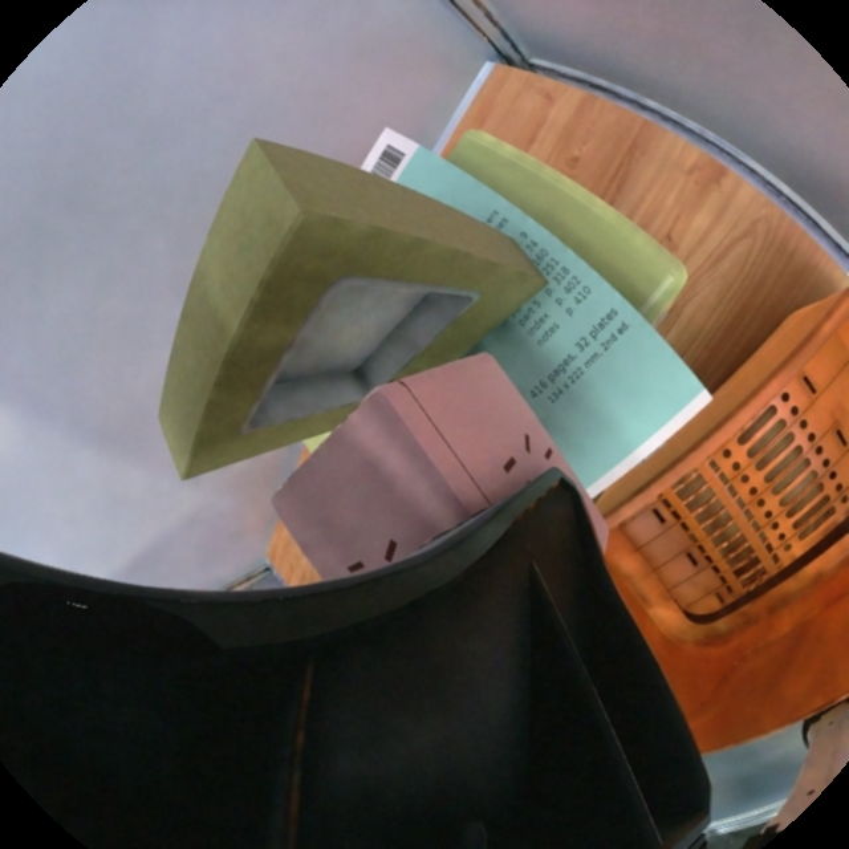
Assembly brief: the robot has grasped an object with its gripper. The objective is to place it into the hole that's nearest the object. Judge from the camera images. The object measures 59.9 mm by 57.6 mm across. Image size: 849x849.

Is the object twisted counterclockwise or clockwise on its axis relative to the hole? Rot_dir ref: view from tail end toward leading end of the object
Clockwise
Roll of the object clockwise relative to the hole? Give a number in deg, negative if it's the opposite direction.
+2.0
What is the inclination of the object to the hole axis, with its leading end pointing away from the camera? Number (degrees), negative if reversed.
-3.3
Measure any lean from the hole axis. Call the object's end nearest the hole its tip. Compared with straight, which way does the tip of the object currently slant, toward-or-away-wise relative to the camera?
Toward the camera
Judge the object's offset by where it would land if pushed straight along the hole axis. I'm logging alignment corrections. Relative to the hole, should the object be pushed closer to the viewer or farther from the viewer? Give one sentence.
It should be pushed farther from the viewer.
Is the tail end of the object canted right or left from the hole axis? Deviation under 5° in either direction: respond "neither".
neither
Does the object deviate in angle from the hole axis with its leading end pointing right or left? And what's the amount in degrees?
3.8° left
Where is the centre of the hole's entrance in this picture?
(360, 359)
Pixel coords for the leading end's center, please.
(377, 421)
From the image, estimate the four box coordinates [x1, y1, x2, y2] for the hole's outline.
[244, 284, 476, 431]
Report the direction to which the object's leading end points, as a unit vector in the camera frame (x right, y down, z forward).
[-0.58, -0.81, 0.07]
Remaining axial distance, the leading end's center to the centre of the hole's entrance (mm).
21 mm
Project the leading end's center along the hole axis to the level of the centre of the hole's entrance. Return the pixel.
(343, 362)
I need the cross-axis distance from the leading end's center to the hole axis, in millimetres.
8
